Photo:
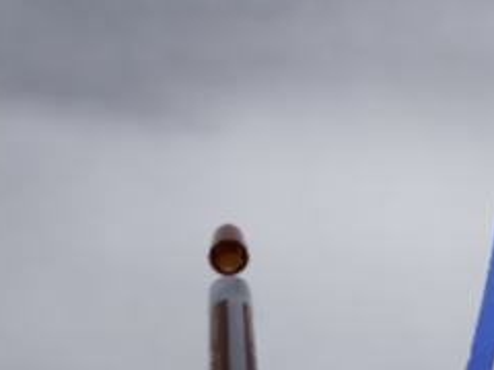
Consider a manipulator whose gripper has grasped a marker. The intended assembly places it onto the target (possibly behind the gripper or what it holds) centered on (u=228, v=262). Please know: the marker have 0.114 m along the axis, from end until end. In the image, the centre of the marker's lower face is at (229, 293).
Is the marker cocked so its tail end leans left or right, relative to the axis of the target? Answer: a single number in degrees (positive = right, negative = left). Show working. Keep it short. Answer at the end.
Leading end at (229, 293)
30 mm back along its center line: (231, 336)
If it were straight, that would be at (230, 331)
The difference has a component of 0.6 px right
At about 2.73 px/mm, that's 0.6 / 2.73 = 0.2 mm
Its tail end leans asin(0.2 / 30) = 0° that way
Answer: 0
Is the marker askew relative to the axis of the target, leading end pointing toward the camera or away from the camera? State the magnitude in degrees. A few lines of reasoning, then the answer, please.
If it were straight, the marker would be seen about 28° from end-on
It's seen about 32° from end-on
Its tail end leans 32 - 28 = 4° away from the camera, so its leading end points toward the camera
Answer: Toward, 4 degrees
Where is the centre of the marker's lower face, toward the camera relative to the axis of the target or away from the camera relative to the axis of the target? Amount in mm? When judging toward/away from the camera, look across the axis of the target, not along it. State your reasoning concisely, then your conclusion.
Leading end at (229, 293), target at (228, 262)
Gap along the axis ≈ 23.1 mm
Pushed straight on, it lands at (229, 269)
Its miss has a component of 6.7 px away from the camera
Scale that way ≈ 2.05 px/mm
Offset = 6.7 / 2.05 = 3.3 mm
Answer: Away, 3.3 mm
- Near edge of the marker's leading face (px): (229, 275)
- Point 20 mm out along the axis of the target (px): (229, 283)
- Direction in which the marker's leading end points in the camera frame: [0.06, -0.36, 0.93]
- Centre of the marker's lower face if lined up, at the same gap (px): (229, 286)
